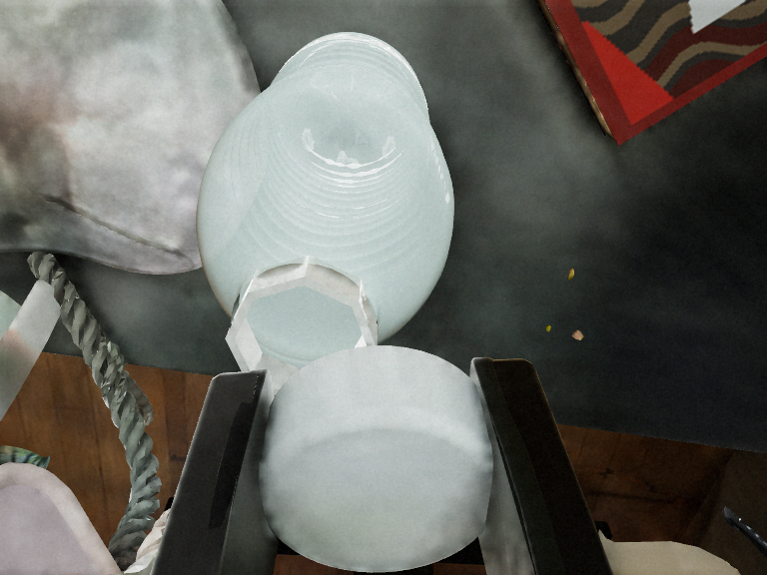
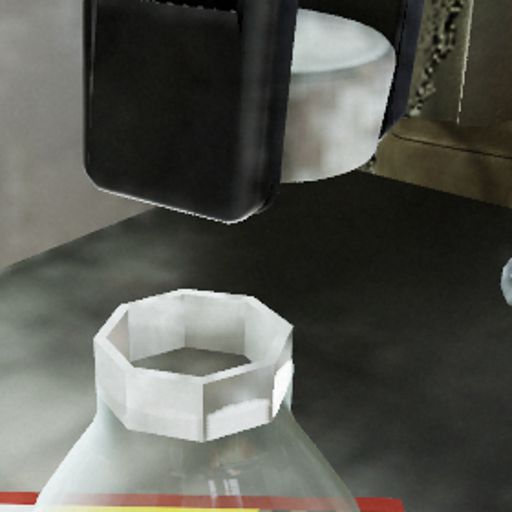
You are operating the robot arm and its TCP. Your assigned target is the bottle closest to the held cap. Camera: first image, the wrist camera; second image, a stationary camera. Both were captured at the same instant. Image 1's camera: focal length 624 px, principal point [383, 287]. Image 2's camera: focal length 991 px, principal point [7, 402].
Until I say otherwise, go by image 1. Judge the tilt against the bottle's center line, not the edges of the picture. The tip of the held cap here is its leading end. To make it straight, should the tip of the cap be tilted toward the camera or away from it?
The tip should be tilted 6° away from the camera.
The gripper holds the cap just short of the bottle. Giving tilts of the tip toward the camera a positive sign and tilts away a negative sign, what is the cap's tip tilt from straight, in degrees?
+6°
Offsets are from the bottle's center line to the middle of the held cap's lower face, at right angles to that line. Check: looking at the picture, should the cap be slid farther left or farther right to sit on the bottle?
Farther left
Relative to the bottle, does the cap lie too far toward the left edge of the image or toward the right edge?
It lies too far toward the right edge.
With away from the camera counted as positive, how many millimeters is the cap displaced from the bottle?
-1.5 mm
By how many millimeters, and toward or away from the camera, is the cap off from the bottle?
1.5 mm toward the camera.
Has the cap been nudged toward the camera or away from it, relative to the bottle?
Toward it
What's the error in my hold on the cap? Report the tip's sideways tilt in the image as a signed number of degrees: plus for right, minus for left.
-2°
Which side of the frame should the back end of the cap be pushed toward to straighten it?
Left
